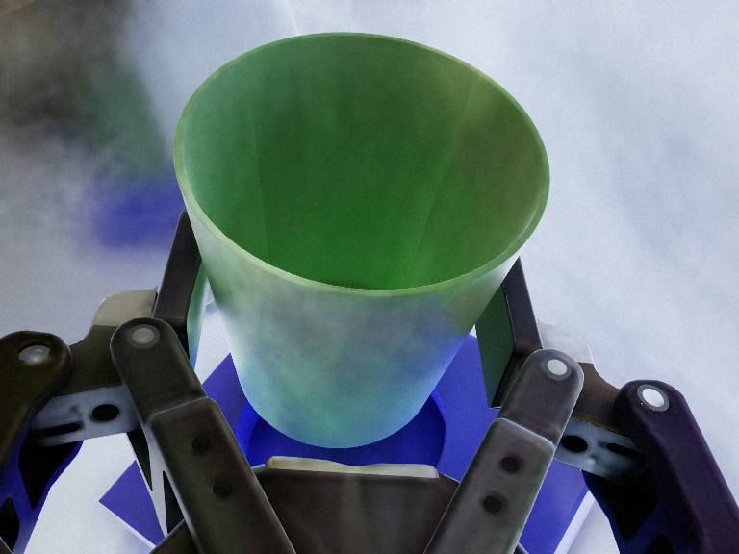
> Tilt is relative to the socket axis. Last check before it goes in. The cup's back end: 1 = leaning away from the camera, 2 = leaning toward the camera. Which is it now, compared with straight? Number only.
2
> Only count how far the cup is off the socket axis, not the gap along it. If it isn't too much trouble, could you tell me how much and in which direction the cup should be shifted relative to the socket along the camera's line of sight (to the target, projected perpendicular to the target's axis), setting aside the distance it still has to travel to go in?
15.9 mm toward the camera
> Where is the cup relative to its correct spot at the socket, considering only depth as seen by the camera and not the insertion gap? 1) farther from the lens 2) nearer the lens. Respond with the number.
1
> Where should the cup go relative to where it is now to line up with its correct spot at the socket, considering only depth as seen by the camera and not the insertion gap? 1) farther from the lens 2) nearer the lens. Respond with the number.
2
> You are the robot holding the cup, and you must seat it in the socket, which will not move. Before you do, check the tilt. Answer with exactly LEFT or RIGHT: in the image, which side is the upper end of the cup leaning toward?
RIGHT
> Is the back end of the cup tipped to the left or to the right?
right
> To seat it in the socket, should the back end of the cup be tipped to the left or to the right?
left
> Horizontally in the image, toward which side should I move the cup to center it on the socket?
The left.
